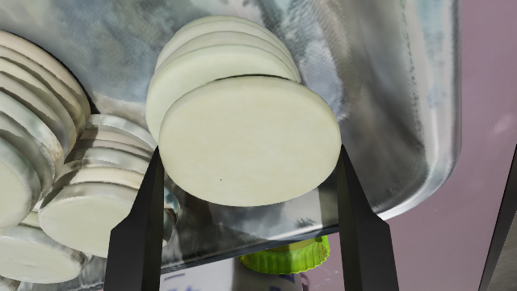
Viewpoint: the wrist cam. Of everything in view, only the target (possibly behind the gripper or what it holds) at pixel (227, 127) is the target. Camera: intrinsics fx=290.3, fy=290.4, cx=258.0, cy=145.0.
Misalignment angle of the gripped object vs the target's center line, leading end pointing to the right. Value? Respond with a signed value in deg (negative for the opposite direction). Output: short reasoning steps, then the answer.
Leading end at x=250, y=145
10 mm back along its center line: x=250, y=162
If it were straight, that would be at x=250, y=162
The difference has a component of 0.3 px to the right
At about 2.39 px/mm, that's 0.3 / 2.39 = 0.1 mm
Its back end leans asin(0.1 / 10) = 1° that way, so its leading end points to the left
=> -1

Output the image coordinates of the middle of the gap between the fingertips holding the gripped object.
x=250, y=136

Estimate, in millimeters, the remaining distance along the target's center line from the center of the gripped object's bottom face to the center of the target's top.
11.3 mm

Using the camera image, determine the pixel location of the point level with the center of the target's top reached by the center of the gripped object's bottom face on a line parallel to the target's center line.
x=250, y=128
